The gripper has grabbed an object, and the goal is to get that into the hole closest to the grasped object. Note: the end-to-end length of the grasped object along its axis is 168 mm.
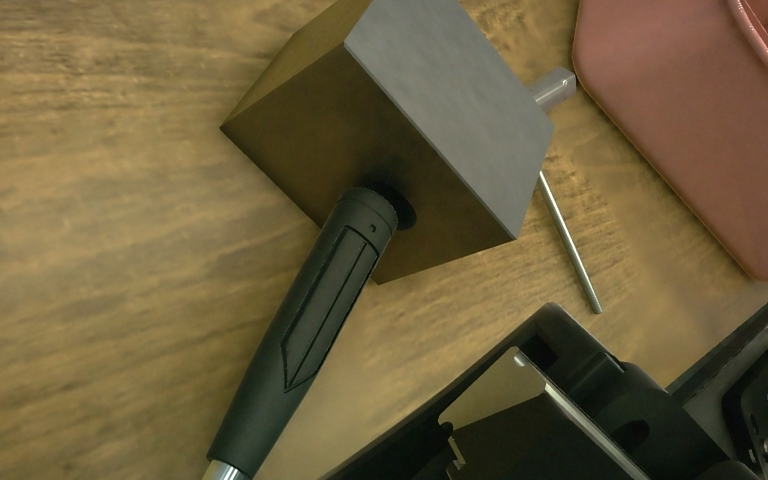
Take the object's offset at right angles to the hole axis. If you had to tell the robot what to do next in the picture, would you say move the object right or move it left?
I'd say move it right.
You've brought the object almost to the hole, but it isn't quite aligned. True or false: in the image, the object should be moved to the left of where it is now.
False
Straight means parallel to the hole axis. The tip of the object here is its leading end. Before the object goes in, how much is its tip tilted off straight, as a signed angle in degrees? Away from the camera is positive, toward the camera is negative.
-7°
